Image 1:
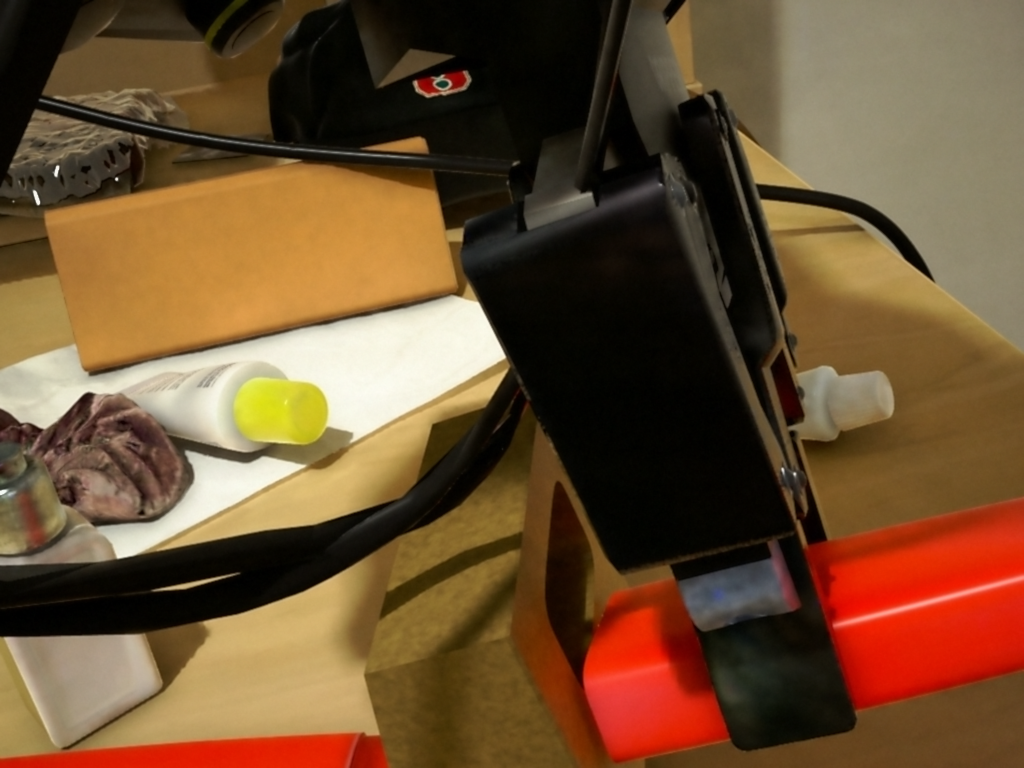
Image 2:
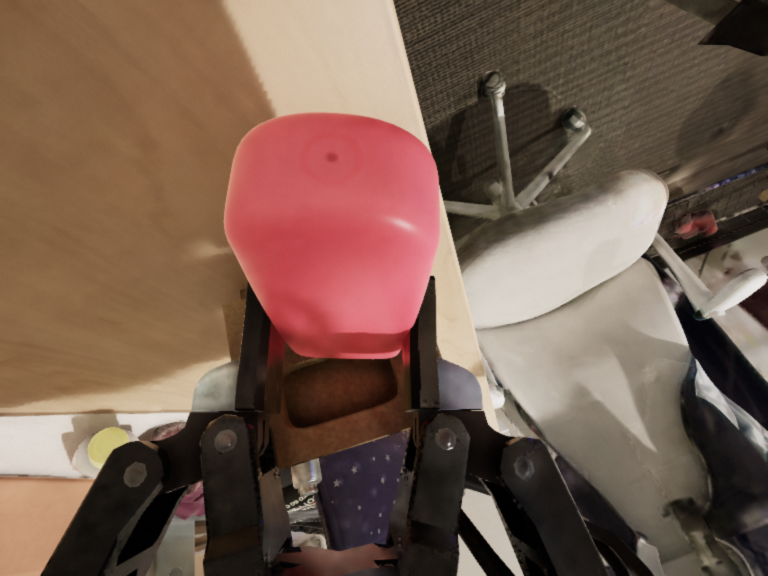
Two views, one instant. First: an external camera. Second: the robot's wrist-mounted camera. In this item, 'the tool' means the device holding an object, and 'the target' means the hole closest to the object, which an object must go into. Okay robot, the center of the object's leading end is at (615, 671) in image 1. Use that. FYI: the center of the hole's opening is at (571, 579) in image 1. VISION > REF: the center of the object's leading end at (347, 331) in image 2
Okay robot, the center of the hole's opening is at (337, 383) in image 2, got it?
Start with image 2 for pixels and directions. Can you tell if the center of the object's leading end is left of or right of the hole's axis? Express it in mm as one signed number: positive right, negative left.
3.3

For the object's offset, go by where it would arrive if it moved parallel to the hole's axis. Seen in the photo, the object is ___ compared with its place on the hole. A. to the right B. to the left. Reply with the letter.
A

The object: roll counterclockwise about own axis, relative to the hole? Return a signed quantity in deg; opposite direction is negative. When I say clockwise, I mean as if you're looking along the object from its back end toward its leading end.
-17

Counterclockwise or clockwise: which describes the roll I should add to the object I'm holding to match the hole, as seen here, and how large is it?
Counterclockwise, 17°.

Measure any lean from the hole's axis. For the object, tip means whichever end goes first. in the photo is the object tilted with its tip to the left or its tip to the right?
left

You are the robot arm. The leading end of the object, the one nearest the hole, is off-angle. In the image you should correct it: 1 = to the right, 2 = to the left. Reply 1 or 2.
1

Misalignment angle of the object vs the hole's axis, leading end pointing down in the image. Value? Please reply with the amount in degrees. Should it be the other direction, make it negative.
0

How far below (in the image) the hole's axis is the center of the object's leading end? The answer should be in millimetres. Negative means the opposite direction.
-19.5

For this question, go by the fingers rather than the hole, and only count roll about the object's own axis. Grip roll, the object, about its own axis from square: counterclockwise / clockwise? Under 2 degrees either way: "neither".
neither
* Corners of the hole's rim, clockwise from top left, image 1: (555, 467), (595, 555), (590, 705), (541, 609)
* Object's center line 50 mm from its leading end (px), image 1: (871, 612)
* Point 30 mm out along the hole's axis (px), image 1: (719, 539)
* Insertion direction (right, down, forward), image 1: [-0.92, 0.30, 0.26]
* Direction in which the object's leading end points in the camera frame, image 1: [-0.91, 0.29, 0.31]
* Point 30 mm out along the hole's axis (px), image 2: (328, 374)
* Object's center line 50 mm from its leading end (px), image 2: (343, 291)
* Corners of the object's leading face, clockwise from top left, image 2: (295, 304), (400, 308), (400, 360), (290, 357)
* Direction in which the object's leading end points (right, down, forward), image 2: [-0.07, 0.33, 0.94]
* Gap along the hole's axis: 2.7 mm
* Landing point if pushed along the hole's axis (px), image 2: (347, 333)
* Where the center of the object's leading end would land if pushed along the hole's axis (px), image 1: (602, 675)

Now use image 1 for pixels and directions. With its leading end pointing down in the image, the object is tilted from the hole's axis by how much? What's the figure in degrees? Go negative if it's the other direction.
-1

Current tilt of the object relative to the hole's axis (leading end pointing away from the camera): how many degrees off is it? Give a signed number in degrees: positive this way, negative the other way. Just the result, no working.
3
